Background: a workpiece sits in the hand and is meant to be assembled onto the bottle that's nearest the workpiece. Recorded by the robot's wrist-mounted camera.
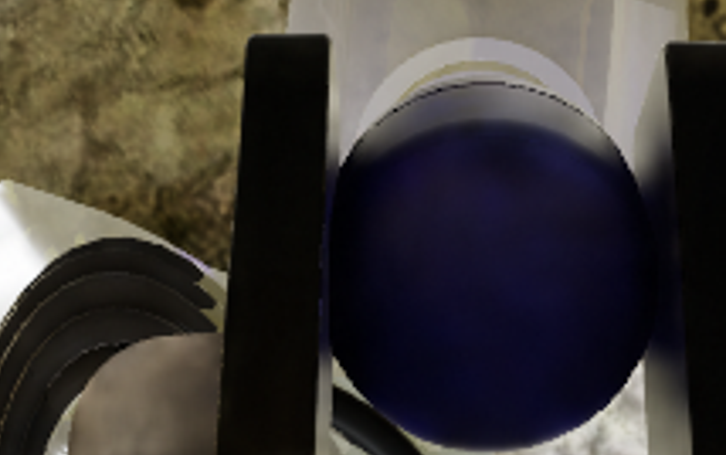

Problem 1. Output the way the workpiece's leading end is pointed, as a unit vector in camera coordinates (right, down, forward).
[0.00, -0.17, 0.99]
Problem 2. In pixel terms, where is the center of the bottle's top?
[479, 186]
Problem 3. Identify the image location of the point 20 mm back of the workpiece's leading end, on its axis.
[489, 311]
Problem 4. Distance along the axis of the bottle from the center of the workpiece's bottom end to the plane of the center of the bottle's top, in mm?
Hard to tell when looking along the axis: roughly 7 to 24 mm. A side view would settle it.
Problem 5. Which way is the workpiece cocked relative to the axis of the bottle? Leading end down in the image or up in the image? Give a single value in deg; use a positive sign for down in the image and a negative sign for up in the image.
-9
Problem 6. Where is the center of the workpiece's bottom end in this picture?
[483, 227]
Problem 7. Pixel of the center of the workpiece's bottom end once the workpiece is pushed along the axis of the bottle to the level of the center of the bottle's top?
[481, 189]
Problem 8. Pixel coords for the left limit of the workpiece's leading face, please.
[326, 227]
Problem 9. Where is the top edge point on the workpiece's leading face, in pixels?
[484, 74]
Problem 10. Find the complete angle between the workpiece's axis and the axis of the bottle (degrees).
9 degrees
